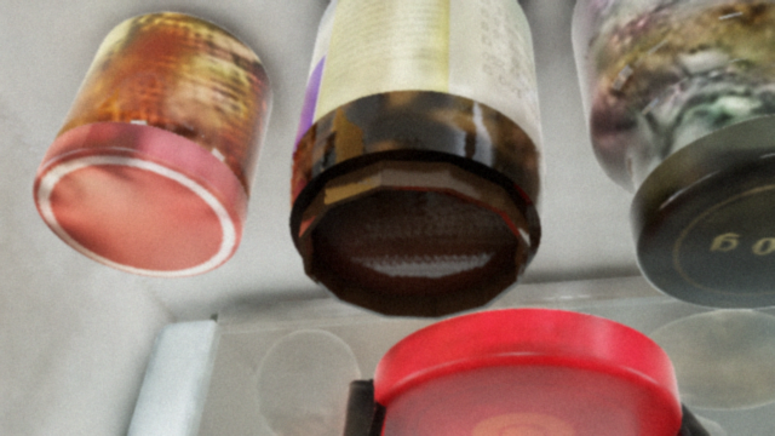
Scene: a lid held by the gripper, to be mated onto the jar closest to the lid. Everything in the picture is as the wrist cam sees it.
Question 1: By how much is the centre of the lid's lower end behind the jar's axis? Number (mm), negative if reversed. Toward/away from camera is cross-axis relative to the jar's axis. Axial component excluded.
2

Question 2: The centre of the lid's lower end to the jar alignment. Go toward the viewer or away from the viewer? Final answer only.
Toward

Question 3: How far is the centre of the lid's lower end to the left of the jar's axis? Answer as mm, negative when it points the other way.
-24

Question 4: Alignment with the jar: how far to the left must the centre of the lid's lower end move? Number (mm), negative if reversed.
24

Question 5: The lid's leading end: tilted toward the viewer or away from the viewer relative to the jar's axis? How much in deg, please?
Away, 1°

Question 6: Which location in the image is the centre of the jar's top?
(412, 261)

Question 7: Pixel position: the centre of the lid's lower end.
(519, 386)

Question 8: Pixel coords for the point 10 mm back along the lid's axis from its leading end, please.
(522, 430)

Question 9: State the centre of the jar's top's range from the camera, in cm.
17.8 cm

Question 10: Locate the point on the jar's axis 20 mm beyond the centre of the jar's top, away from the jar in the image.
(409, 331)

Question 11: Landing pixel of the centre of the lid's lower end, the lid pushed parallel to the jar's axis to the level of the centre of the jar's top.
(511, 266)

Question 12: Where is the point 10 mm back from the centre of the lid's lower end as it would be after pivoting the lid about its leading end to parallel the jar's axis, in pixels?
(522, 430)
